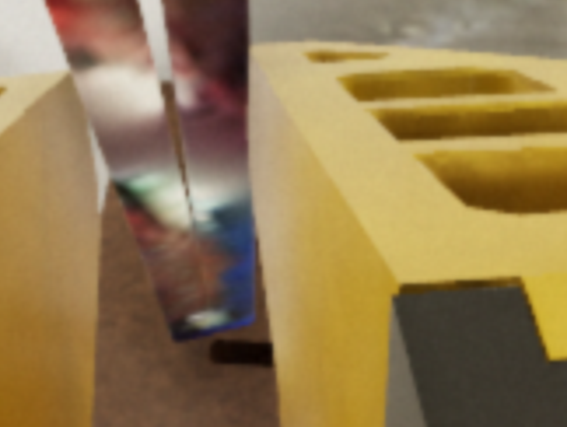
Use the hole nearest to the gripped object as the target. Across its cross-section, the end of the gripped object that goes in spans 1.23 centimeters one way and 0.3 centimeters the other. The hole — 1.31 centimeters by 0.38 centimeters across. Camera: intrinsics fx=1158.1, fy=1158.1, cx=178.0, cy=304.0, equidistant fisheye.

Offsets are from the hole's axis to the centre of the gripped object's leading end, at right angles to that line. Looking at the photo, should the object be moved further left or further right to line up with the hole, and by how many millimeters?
Further right, 6 mm
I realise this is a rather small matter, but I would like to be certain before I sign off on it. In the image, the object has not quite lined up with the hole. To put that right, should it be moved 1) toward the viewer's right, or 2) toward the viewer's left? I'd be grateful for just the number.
1
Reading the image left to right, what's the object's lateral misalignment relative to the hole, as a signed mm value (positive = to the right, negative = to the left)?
-6 mm
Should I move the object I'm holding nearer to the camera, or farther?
I should move it nearer.
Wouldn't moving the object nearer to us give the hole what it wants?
Yes
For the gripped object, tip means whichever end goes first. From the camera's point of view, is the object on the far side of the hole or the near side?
The far side
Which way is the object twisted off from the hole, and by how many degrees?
Counterclockwise, 19°
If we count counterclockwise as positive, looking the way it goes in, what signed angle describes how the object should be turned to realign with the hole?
-19°
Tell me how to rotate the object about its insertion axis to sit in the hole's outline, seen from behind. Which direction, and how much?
Clockwise, 19 degrees
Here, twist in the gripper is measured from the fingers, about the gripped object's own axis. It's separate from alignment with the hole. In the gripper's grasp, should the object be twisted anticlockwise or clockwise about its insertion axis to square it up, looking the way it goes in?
Clockwise
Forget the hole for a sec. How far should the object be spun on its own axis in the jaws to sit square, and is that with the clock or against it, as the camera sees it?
10 degrees with the clock
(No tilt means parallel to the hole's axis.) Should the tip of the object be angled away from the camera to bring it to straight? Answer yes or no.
no
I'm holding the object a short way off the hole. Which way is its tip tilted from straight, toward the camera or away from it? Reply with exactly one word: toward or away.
away
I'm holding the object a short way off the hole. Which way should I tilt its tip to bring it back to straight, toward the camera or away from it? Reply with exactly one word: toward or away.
toward
